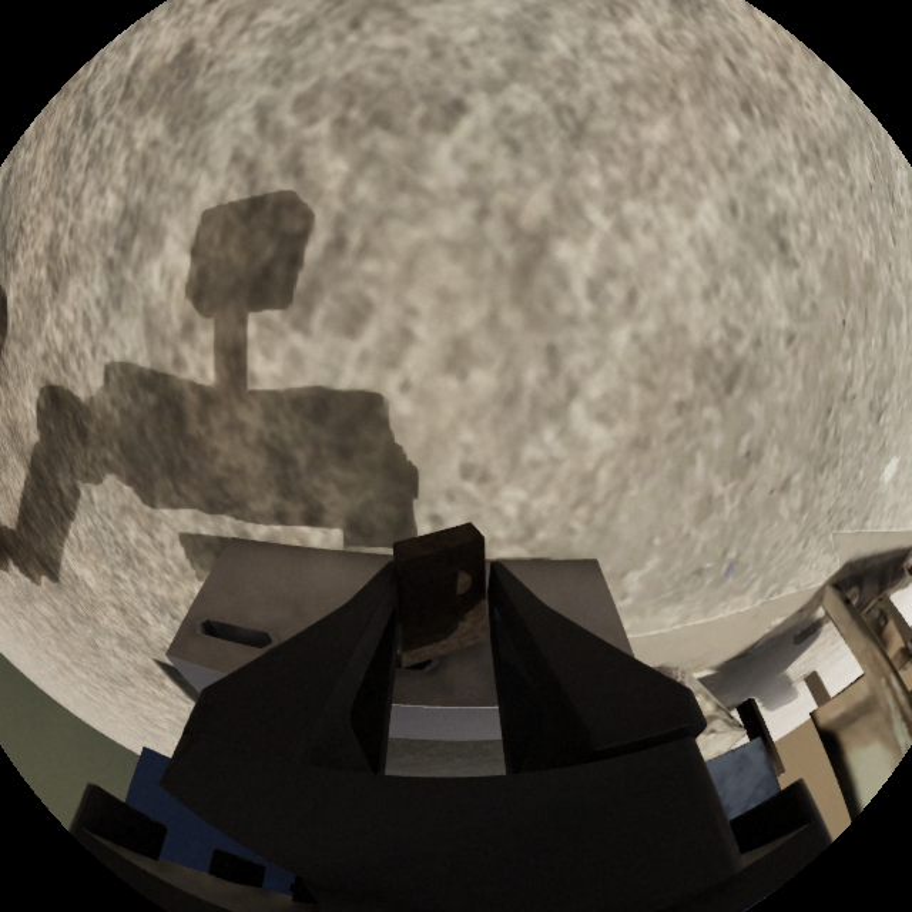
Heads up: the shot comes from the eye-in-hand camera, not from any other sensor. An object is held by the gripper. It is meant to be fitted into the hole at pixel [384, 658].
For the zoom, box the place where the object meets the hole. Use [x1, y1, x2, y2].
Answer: [300, 470, 600, 770]
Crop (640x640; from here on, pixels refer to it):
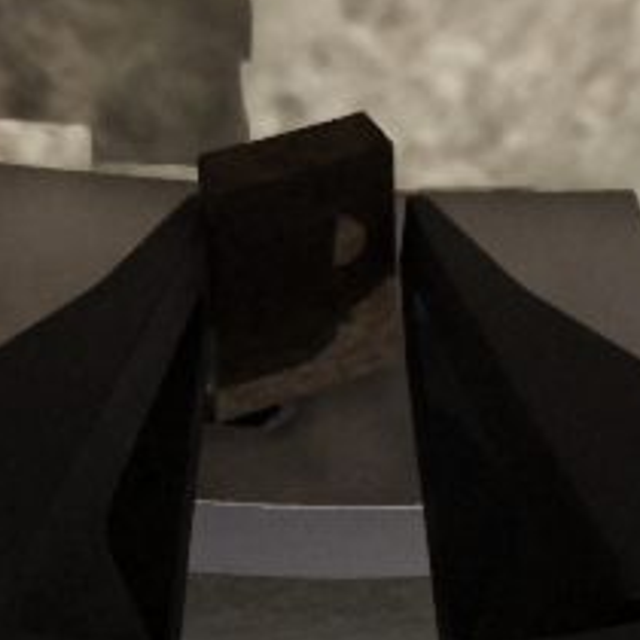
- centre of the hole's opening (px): (179, 402)
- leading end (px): (308, 391)
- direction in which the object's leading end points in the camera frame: [0.00, 0.90, 0.44]
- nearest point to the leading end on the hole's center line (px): (177, 388)
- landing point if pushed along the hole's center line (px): (306, 404)
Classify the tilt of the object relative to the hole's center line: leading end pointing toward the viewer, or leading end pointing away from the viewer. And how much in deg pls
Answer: toward, 4 deg
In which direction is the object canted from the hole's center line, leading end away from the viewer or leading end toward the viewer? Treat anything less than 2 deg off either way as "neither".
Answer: toward
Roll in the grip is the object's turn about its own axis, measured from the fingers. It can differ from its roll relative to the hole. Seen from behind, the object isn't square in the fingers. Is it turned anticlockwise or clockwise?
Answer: anticlockwise
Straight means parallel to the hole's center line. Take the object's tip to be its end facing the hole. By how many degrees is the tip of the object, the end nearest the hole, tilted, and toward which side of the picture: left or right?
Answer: 4° to the right
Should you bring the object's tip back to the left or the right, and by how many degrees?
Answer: The left, 4°
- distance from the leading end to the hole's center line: 22.9 mm
